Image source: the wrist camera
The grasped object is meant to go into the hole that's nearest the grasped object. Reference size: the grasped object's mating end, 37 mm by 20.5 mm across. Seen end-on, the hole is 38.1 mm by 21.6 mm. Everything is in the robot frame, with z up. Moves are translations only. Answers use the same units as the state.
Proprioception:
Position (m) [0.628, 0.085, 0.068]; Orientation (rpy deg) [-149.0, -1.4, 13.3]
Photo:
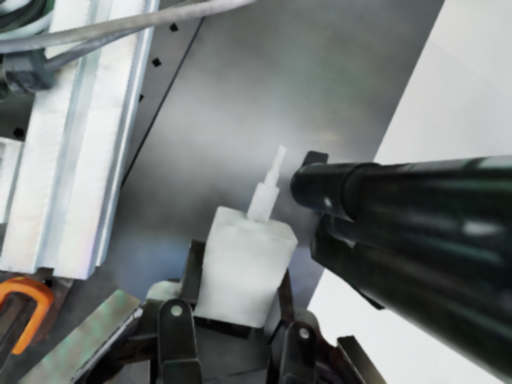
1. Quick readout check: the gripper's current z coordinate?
0.068 m
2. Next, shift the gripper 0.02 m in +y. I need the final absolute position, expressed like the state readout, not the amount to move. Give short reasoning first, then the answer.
Now at [0.628, 0.085, 0.068]
Move by [0.000, 0.020, 0.000]
x: 0.628 + 0.000 = 0.628
y: 0.085 + 0.020 = 0.105
z: 0.068 + 0.000 = 0.068
=> [0.628, 0.105, 0.068]
